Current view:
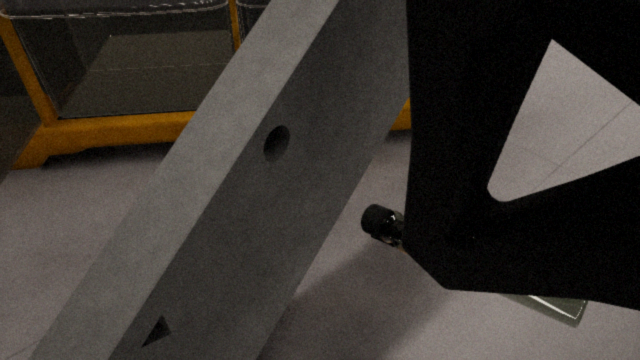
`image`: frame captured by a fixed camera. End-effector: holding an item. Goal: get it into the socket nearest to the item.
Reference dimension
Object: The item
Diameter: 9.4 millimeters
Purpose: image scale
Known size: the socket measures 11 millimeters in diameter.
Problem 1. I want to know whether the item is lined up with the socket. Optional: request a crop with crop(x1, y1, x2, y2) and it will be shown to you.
crop(190, 90, 390, 290)
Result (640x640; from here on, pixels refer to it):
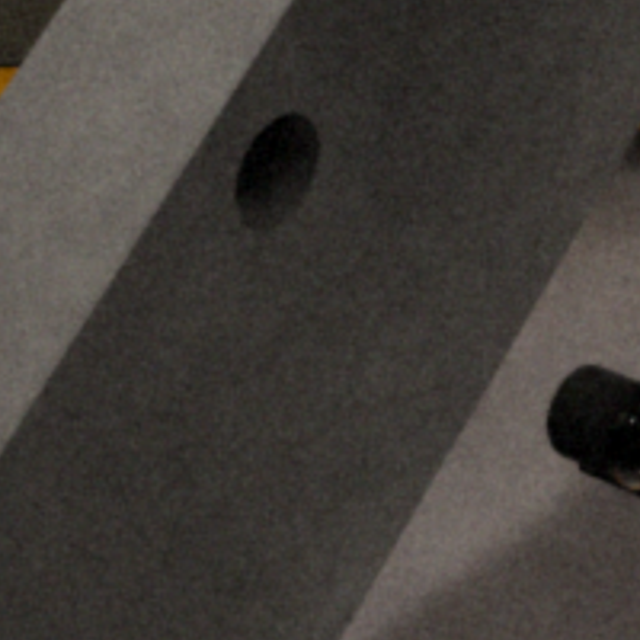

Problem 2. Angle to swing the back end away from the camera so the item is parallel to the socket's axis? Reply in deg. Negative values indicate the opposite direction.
8.5

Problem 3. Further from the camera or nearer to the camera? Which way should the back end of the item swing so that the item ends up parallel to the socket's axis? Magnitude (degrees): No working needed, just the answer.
8.5° further

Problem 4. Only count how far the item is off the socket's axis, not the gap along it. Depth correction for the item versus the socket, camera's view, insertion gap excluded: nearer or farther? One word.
nearer

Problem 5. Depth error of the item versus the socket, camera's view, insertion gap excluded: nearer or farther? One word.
farther

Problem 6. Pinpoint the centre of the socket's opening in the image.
[278, 172]

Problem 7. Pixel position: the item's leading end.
[571, 406]

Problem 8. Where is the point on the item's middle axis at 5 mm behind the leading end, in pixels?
[623, 428]

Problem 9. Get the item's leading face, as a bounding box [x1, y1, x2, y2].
[541, 360, 598, 452]

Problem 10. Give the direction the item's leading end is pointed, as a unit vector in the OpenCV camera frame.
[-0.75, -0.29, 0.59]

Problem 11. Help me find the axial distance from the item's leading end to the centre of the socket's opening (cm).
3.19

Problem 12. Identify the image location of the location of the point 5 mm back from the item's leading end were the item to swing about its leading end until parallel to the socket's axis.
[624, 433]

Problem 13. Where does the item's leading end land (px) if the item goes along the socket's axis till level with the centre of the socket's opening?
[275, 258]
